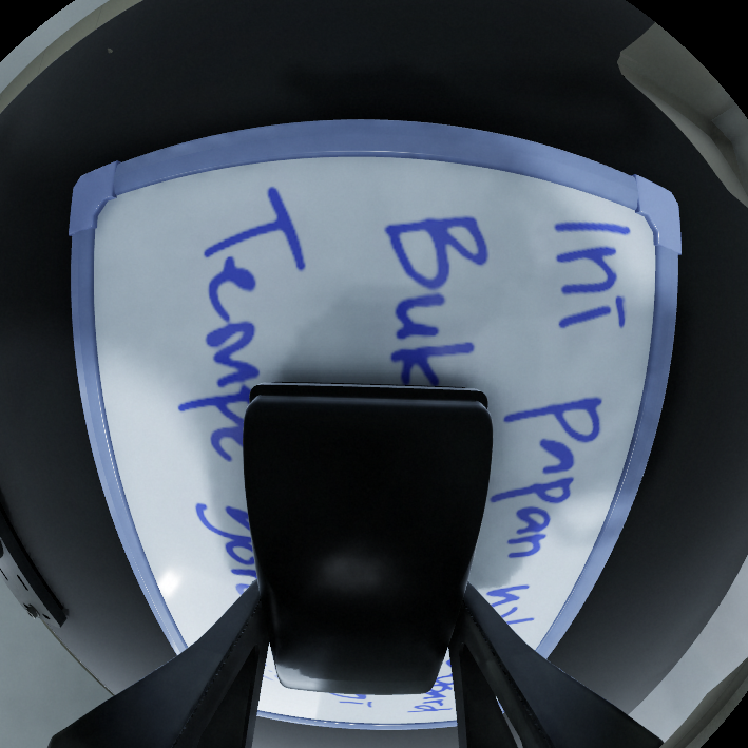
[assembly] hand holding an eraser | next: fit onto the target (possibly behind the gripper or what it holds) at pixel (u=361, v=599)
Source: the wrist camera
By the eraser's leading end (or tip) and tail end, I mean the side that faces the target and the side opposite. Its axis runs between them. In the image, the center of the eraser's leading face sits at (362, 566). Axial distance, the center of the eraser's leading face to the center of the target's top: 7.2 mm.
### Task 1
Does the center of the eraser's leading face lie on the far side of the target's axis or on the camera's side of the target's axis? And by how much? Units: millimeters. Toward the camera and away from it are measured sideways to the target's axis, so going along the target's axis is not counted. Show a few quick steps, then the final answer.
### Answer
Leading end at (362, 566), target at (361, 599)
Gap along the axis ≈ 7.2 mm
Pushed straight on, it lands at (363, 550)
Its miss has a component of 48.1 px towards the camera
Scale that way ≈ 1.98 px/mm
Offset = 48.1 / 1.98 = 24.3 mm
So: camera's side, 24.3 mm
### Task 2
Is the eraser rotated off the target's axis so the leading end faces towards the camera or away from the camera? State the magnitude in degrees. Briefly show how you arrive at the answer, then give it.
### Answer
Leading end at (362, 566)
20 mm back along its center line: (360, 614)
If it were straight, that would be at (358, 617)
The difference has a component of 3.7 px towards the camera
At about 2.26 px/mm, that's 3.7 / 2.26 = 1.6 mm
Its tail end leans asin(1.6 / 20) = 5° that way, so its leading end points away from the camera
So: away, 5°
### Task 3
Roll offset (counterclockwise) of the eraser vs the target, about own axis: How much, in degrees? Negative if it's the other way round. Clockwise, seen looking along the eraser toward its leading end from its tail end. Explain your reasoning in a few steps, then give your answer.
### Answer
Across its leading end, its midline runs from (273, 559) to (450, 565)
Matched to the target, that would run from (273, 558) to (450, 566)
So it's rolled about 1° counterclockwise
So: 1
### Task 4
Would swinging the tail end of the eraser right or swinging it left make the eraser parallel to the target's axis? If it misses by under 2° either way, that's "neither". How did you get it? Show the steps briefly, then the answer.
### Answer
Leading end at (362, 566)
20 mm back along its center line: (360, 614)
If it were straight, that would be at (358, 617)
The difference has a component of 1.5 px right
At about 3.97 px/mm, that's 1.5 / 3.97 = 0.4 mm
Its tail end leans asin(0.4 / 20) = 1° that way, so its leading end points left
So: neither
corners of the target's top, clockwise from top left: (97, 195), (659, 215), (485, 717), (218, 699)
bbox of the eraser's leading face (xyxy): [261, 381, 476, 664]
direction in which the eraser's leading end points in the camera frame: [0.05, -0.21, 0.98]
